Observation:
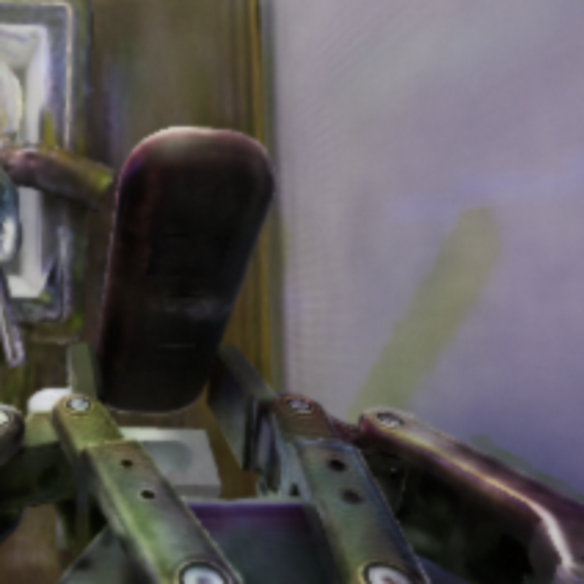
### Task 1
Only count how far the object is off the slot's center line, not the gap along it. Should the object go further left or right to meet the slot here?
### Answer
right
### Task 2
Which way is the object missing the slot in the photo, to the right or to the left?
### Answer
It's missing it to the left.
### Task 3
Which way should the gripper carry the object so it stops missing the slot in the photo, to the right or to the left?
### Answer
It should carry it to the right.
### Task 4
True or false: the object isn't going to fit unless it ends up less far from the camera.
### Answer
False
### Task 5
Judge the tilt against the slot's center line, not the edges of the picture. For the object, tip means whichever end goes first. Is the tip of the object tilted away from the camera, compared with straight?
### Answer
Yes
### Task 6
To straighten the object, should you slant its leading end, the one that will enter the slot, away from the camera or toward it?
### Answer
toward
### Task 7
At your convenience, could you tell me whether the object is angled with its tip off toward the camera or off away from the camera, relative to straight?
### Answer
Away
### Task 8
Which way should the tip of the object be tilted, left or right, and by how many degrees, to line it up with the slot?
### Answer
Right, 2 degrees
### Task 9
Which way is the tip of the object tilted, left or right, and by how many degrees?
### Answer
Left, 2 degrees
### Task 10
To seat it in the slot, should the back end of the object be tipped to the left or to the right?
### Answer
left
